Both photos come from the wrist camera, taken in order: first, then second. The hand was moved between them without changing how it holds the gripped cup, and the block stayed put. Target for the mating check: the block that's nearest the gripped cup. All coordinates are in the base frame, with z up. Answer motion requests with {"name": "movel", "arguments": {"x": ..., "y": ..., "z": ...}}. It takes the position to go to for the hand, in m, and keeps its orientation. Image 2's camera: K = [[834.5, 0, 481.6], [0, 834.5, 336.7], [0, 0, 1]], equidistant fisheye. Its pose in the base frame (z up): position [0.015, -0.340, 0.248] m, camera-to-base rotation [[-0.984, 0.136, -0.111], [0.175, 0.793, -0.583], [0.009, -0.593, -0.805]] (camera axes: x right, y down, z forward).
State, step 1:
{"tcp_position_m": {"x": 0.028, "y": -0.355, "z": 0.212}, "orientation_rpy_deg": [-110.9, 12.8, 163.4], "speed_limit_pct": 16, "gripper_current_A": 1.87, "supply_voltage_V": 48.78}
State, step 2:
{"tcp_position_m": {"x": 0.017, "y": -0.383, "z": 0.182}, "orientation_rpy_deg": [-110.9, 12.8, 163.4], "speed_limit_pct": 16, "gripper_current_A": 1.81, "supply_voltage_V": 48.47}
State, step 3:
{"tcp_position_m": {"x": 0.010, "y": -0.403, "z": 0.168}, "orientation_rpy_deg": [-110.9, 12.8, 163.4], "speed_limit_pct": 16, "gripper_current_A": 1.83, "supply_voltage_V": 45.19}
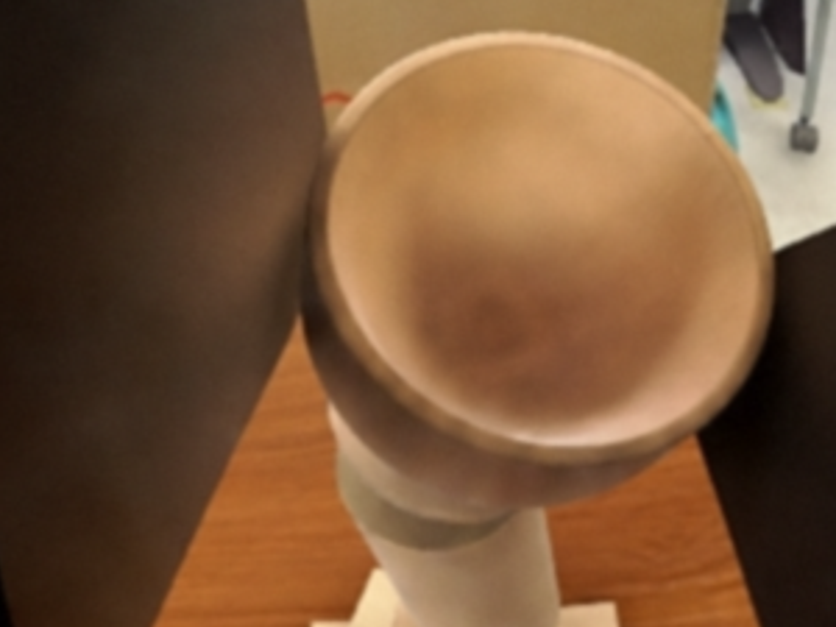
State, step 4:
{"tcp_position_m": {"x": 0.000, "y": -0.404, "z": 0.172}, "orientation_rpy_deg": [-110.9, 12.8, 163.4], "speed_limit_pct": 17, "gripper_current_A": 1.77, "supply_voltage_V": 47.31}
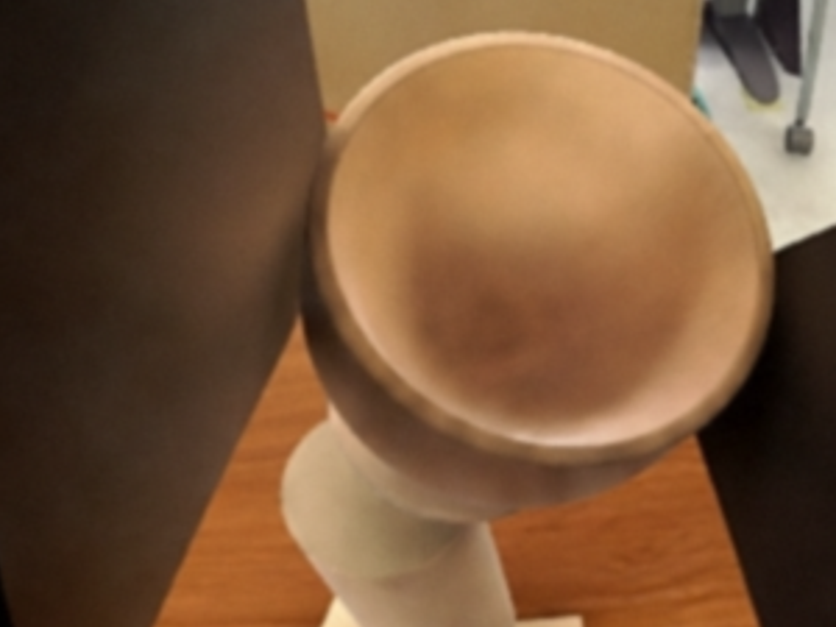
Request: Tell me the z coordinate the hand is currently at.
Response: 0.172
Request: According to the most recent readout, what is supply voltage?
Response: 47.31 V
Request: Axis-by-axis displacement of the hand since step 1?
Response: {"x": -0.028, "y": -0.049, "z": -0.040}
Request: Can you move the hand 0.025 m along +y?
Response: {"name": "movel", "arguments": {"x": 0.000, "y": -0.379, "z": 0.172}}
